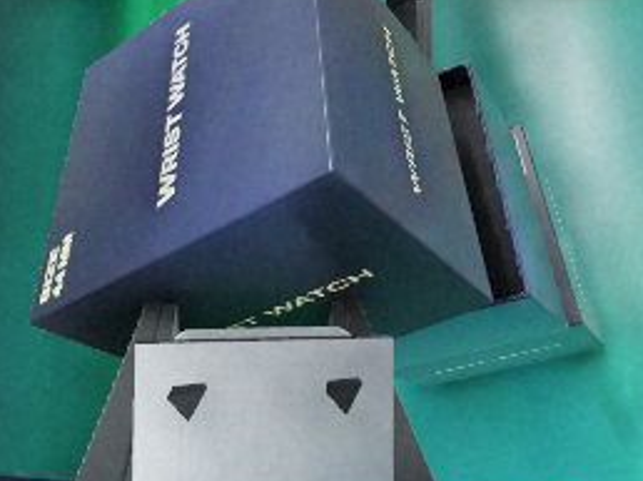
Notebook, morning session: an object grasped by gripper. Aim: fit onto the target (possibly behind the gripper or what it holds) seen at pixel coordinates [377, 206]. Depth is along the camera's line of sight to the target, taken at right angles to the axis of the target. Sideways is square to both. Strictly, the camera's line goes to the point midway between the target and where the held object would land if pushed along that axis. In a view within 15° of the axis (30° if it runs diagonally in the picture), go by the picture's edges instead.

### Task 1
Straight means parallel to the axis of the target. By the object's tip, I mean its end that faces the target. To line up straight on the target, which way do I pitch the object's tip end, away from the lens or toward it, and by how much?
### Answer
Away from the lens, 13.5°
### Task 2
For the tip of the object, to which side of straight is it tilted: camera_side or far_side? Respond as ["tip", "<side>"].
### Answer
["tip", "camera_side"]
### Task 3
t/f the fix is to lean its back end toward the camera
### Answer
true
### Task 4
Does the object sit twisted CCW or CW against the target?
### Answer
It sits twisted 3.7° CCW.
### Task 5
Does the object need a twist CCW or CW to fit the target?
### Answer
It needs a 3.7° twist CW.
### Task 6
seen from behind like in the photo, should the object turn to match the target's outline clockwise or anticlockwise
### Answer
clockwise
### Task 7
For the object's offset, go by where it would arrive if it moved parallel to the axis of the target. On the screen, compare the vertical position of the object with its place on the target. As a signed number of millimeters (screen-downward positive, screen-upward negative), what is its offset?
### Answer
+12.7 mm
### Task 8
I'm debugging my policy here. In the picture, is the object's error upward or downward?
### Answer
Downward
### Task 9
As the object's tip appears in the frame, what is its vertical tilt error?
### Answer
Tip tilted down
